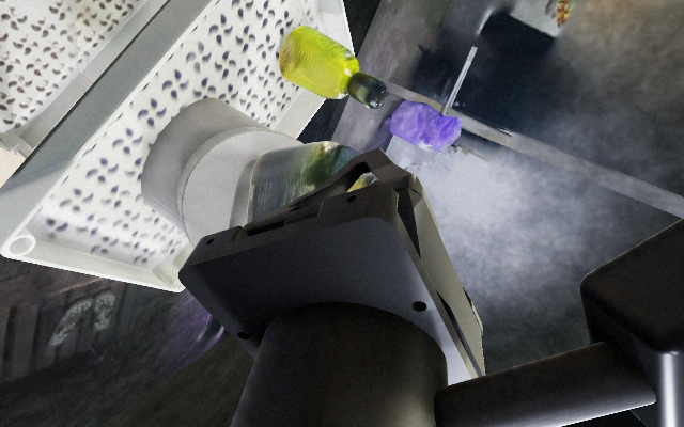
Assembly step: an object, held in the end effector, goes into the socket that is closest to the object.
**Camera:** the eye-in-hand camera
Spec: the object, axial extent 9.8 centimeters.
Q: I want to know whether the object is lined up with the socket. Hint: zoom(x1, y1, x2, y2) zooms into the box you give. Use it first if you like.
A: zoom(150, 80, 380, 310)
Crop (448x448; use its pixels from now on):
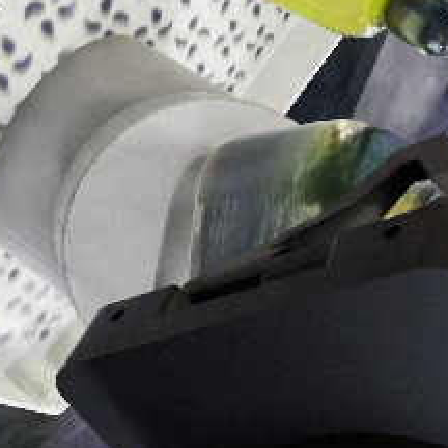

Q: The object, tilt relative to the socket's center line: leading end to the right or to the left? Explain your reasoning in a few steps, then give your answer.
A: Leading end at (238, 238)
10 mm back along its center line: (255, 238)
If it were straight, that would be at (247, 245)
The difference has a component of 9.6 px to the right
At about 3.06 px/mm, that's 9.6 / 3.06 = 3.1 mm
Its rear end leans asin(3.1 / 10) = 18° that way, so its leading end points to the left
Final answer: left

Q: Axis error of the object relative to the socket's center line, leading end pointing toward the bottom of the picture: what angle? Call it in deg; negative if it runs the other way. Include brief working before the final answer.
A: Leading end at (238, 238)
10 mm back along its center line: (255, 238)
If it were straight, that would be at (247, 245)
The difference has a component of 5.3 px toward the top of the picture
At about 3.05 px/mm, that's 5.3 / 3.05 = 1.7 mm
Its rear end leans asin(1.7 / 10) = 10° that way, so its leading end points toward the bottom of the picture
Final answer: 10

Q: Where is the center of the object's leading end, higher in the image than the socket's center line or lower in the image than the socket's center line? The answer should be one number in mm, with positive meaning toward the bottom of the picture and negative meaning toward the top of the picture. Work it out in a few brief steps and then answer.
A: Leading end at (238, 238), socket at (219, 248)
Gap along the axis ≈ 16.1 mm
Pushed straight in, it lands at (225, 228)
Its miss has a component of 19.1 px toward the top of the picture
Scale that way ≈ 2.8 px/mm
Offset = 19.1 / 2.8 = 6.8 mm
Final answer: -6.8

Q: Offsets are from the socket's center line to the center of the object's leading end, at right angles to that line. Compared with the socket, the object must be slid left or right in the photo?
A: Left

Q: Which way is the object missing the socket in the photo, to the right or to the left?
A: It's missing it to the right.
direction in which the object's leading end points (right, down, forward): [-0.68, -0.02, 0.73]
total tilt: 21 degrees
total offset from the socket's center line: 7.3 mm
